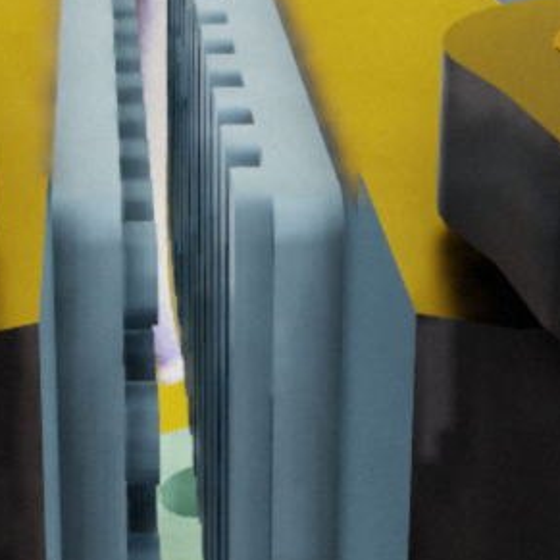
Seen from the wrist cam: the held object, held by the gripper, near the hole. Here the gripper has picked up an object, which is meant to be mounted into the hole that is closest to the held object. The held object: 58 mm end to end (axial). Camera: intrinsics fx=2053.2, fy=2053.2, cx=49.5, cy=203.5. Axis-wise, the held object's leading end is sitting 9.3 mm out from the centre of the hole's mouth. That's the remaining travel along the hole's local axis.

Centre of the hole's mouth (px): (224, 487)
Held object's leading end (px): (167, 371)
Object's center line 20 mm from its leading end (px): (154, 156)
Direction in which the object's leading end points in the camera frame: [0.08, 0.70, 0.71]
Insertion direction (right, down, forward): [0.16, 0.93, 0.32]
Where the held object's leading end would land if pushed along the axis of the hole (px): (187, 493)
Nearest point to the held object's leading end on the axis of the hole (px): (205, 365)

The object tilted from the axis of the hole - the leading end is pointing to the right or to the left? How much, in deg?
Left, 4°

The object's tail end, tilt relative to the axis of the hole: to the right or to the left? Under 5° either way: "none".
none

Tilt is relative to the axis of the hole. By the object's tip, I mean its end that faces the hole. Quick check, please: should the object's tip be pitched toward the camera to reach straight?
Yes

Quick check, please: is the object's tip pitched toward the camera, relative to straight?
No

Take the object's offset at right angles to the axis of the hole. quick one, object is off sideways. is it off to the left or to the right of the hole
to the left

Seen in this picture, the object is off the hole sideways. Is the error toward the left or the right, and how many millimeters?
Toward the left, 2.5 mm
